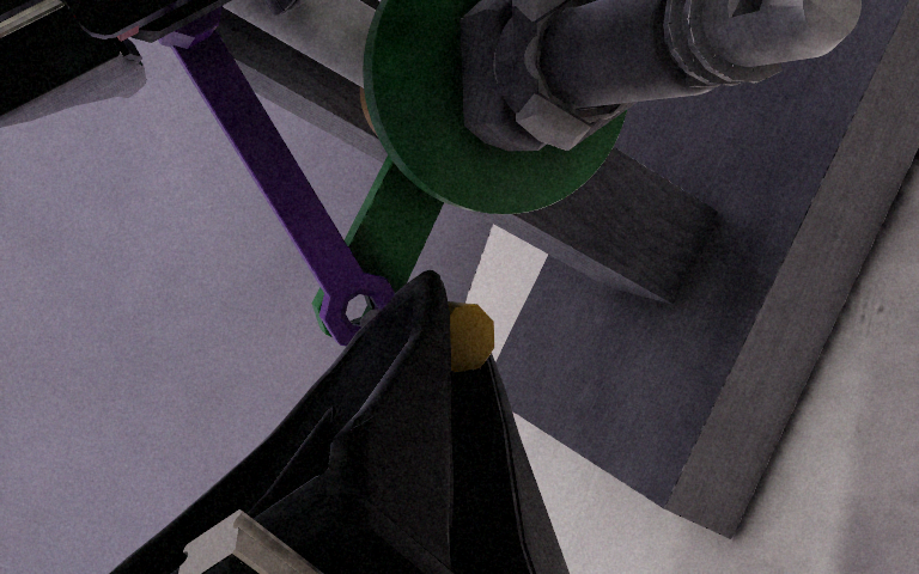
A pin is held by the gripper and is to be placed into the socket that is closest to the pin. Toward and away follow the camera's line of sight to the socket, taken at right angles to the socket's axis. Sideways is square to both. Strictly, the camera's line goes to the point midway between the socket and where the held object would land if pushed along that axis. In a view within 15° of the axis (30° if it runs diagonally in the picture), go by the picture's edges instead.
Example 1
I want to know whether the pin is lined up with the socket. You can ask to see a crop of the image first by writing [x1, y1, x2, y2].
[290, 280, 410, 400]
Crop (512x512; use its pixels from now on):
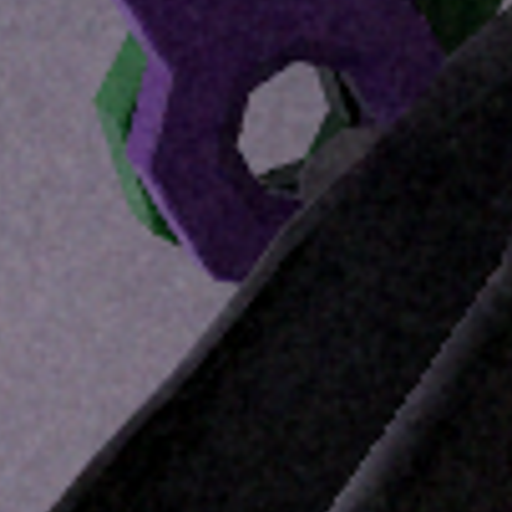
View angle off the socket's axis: 17°
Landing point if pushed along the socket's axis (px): (299, 170)
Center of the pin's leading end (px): (317, 181)

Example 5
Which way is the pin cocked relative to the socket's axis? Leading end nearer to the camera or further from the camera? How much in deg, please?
Unclear from this view: probably between 26° nearer and 7° further. A closer look or another angle would help.

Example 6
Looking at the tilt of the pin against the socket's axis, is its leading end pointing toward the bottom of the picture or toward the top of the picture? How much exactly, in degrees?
Hard to tell from this view: probably between 11° up and 22° down. A closer look or another angle would help.
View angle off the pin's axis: 29°
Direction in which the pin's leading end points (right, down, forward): [-0.56, -0.04, 0.83]
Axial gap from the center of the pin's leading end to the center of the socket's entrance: 4.0 mm
